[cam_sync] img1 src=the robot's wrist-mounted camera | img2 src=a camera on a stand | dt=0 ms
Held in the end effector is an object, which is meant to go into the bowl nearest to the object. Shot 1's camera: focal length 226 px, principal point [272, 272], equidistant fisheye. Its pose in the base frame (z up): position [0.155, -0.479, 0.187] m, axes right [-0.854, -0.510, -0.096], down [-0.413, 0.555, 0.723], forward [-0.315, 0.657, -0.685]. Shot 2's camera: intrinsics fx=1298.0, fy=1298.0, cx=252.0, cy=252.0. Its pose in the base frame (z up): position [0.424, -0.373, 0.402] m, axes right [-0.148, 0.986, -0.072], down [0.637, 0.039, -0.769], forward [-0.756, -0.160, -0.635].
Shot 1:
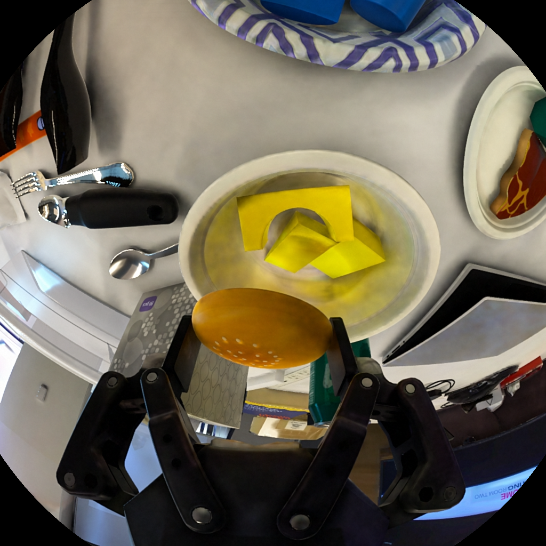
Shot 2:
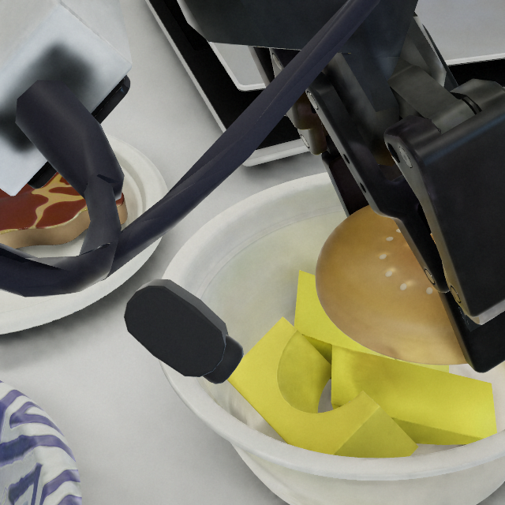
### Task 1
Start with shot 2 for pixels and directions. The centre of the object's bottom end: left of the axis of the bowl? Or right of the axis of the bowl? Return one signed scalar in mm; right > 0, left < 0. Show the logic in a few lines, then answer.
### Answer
Leading end at [432, 287], bowl at [376, 301]
Gap along the axis ≈ 22.9 mm
Pushed straight in, it lands at [431, 339]
Its miss has a component of 55.6 px right
Scale that way ≈ 3.0 px/mm
Offset = 55.6 / 3.0 = 18.5 mm
Final answer: 18.5
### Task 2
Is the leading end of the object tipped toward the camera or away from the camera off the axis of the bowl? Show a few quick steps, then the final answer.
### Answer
Leading end at [432, 287]
10 mm back along its center line: [435, 262]
If it were straight, that would be at [433, 263]
The difference has a component of 0.7 px away from the camera
At about 2.06 px/mm, that's 0.7 / 2.06 = 0.3 mm
Its rear end leans asin(0.3 / 10) = 2° that way, so its leading end points toward the camera
Final answer: Toward
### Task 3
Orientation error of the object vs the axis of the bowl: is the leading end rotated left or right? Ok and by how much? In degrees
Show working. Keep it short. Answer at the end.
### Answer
Leading end at [432, 287]
10 mm back along its center line: [435, 262]
If it were straight, that would be at [433, 263]
The difference has a component of 2.5 px right
At about 3.23 px/mm, that's 2.5 / 3.23 = 0.8 mm
Its rear end leans asin(0.8 / 10) = 5° that way, so its leading end points left
Final answer: Left, 5°
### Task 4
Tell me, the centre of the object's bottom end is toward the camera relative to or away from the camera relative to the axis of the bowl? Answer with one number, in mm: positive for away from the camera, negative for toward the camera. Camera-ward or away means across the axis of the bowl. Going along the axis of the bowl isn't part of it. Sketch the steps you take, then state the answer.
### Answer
Shot 2: leading end at [432, 287], bowl at [376, 301]
Shot 1: leading end at [262, 326], bowl at [310, 288]
Let g be the gap along the axis, d the offset away from shot 2's camera, and s the offset to the right in shot 2
s ≈ 18.5 mm
In shot 2 it looks 4.3 mm out along the axis: 0.75 g + 0.67 d - 0.02 s = 4.3
In shot 1 it looks -25.9 mm across the axis (right is positive): 0.82 d - 0.58 s = -25.9
Solving: g = 22.8 mm, d = -18.5 mm
Final answer: -18.5
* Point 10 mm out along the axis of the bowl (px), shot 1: [310, 302]
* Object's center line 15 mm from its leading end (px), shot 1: [258, 352]
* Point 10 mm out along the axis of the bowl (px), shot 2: [375, 279]
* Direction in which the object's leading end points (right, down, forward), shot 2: [-0.01, 0.79, 0.62]
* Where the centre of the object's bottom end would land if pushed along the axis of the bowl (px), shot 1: [267, 293]
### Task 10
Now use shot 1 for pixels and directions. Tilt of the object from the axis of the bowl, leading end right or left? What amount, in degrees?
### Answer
0°
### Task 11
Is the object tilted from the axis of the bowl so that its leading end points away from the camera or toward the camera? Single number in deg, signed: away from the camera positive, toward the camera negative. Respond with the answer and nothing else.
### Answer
-5
